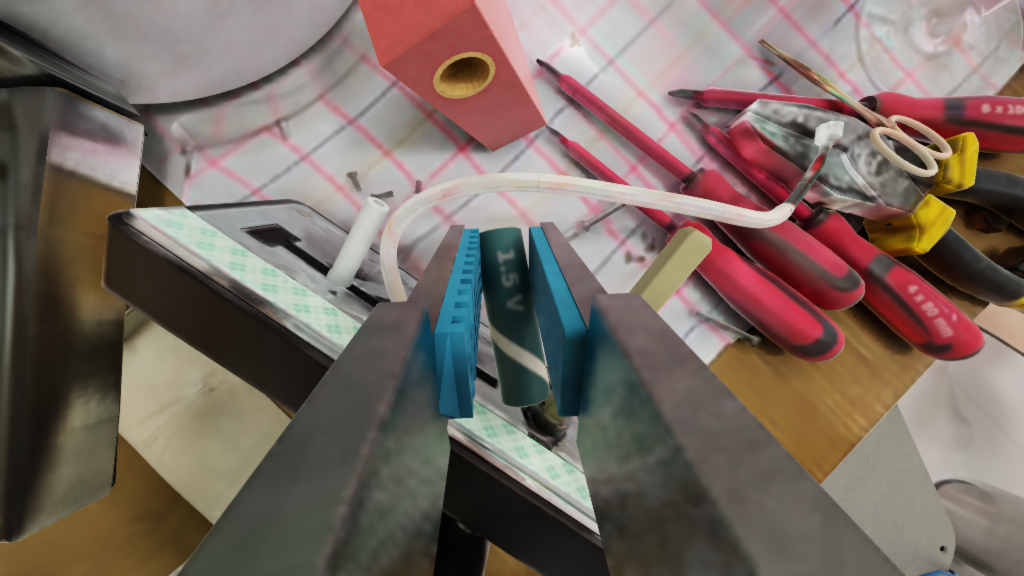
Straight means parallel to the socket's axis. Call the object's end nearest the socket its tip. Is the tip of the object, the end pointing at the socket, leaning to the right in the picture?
Yes
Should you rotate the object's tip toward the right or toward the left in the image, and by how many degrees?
Toward the left, 8°
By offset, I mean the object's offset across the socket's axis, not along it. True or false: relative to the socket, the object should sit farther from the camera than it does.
True
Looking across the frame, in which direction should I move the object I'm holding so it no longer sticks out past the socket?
To the right.
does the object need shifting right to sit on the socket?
yes
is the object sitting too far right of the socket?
no
